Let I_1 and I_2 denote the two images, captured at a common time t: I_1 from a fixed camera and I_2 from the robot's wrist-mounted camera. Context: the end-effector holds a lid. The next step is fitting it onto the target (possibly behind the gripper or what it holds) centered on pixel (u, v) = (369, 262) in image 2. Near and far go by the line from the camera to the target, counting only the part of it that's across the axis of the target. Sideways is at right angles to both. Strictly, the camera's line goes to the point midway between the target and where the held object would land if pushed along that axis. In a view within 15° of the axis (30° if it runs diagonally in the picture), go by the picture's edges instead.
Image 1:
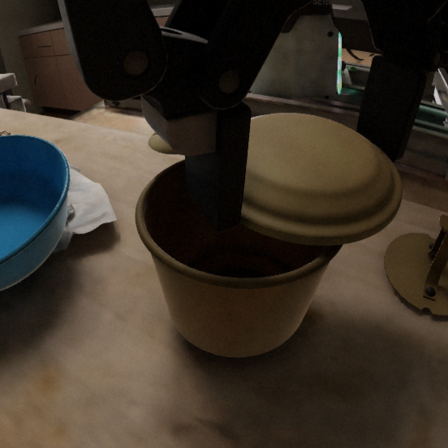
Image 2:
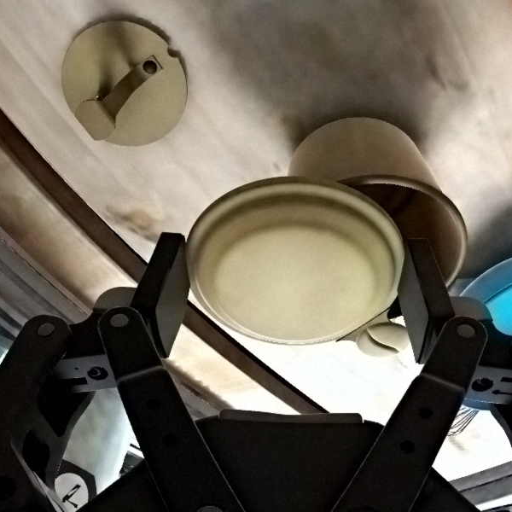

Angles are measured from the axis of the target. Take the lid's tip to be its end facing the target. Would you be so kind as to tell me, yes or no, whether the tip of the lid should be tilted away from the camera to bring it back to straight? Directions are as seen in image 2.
No
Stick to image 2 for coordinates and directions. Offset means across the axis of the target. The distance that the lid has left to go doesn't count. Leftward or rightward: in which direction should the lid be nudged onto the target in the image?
Rightward
